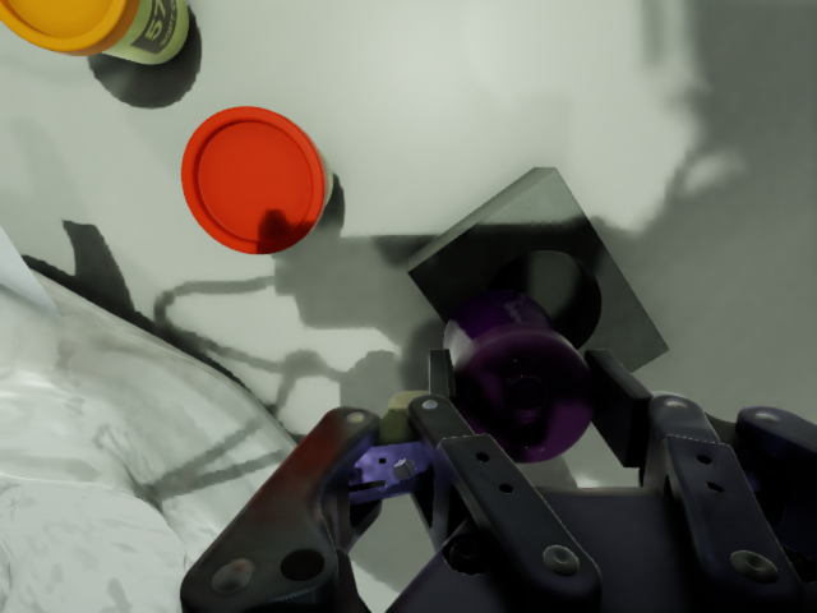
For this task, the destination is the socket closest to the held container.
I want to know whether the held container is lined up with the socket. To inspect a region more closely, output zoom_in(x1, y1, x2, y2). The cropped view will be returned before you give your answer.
zoom_in(370, 200, 680, 510)
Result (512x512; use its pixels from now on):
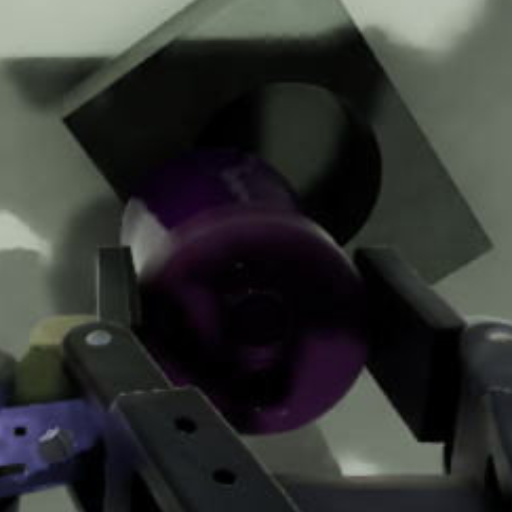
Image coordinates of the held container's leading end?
(211, 234)
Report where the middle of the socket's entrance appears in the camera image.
(282, 179)
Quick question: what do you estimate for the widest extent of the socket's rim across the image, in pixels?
201 px
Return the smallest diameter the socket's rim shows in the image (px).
183 px
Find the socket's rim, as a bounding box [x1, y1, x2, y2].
[184, 82, 382, 270]
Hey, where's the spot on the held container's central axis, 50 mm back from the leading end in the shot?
(251, 325)
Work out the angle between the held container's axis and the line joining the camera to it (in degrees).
23°
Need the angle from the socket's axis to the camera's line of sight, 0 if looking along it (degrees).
22°
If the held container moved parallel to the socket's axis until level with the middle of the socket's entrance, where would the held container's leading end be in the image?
(210, 232)
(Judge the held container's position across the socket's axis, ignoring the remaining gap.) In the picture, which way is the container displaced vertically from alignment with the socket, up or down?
Down
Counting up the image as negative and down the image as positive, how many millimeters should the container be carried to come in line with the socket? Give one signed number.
-14 mm
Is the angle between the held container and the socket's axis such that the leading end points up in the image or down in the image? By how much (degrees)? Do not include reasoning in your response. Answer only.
0°
